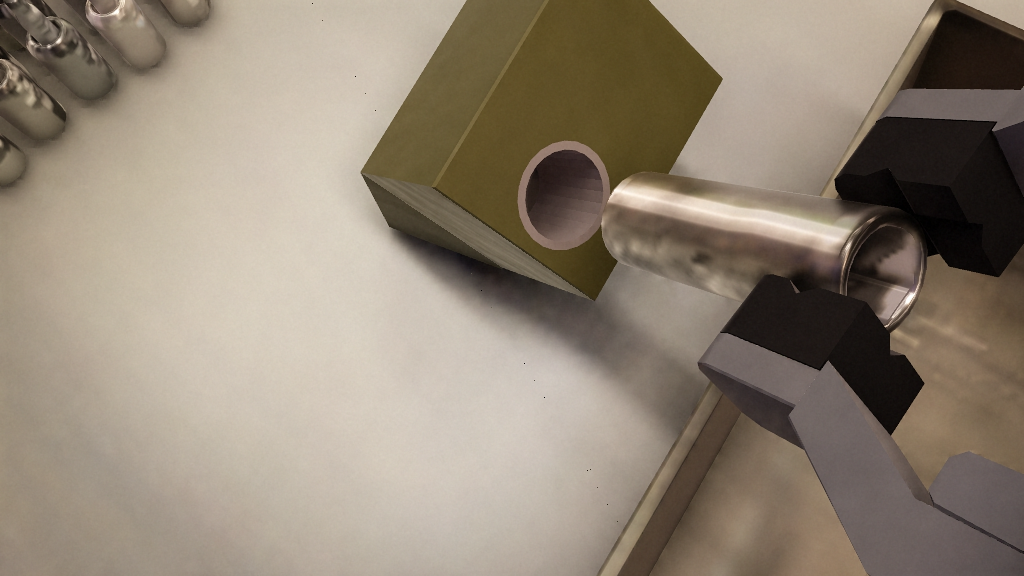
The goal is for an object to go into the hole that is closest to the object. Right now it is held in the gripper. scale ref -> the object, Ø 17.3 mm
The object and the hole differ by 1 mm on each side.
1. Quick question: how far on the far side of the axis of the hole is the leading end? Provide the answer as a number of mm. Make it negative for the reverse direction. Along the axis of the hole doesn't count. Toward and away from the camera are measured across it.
0

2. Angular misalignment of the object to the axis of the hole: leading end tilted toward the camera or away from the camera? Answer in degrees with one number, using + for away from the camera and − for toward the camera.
-1
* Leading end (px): [638, 218]
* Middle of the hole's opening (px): [565, 196]
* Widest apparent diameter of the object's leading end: 97 px
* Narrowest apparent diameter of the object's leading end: 74 px
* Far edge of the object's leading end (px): [675, 225]
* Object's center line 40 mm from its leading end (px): [821, 262]
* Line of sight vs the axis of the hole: 33°
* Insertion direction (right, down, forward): [-0.47, -0.19, 0.86]
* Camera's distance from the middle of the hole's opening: 16.1 cm

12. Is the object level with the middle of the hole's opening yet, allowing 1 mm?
No
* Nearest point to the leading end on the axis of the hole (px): [642, 209]
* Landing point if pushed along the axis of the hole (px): [562, 204]
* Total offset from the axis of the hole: 2 mm
